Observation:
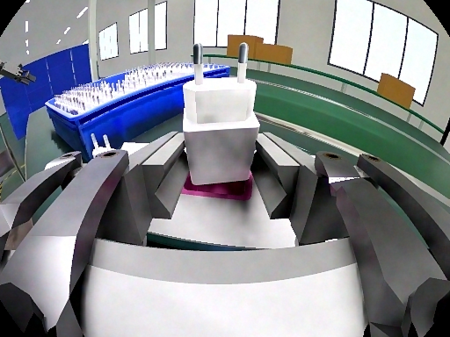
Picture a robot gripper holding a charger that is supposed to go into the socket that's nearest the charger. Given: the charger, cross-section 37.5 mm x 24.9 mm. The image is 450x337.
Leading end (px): (219, 168)
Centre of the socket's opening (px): (215, 173)
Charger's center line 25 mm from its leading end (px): (219, 140)
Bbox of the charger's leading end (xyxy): [190, 153, 250, 186]
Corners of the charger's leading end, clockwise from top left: (190, 158), (242, 153), (250, 180), (192, 186)
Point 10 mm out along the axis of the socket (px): (214, 166)
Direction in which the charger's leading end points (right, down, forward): [-0.03, 0.65, 0.76]
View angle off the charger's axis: 41°
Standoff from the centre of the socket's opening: 6 mm
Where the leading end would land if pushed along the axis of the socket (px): (219, 173)

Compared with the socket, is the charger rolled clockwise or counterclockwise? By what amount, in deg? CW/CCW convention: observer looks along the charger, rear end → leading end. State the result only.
16° counterclockwise

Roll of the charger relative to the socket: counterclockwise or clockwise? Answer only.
Counterclockwise

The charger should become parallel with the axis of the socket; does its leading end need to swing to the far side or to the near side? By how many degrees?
7° to the far side

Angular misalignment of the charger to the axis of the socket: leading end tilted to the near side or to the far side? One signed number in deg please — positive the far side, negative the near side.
-7

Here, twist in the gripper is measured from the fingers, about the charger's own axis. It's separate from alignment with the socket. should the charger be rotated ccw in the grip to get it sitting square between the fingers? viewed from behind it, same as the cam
no

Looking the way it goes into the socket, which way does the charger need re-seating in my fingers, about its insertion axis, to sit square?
Clockwise

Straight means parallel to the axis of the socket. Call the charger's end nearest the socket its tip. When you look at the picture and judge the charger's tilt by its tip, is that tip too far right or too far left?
The tip is too far left.

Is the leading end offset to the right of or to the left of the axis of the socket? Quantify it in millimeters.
3 mm right

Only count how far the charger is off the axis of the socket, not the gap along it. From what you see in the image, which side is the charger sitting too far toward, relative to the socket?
The right
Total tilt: 9°
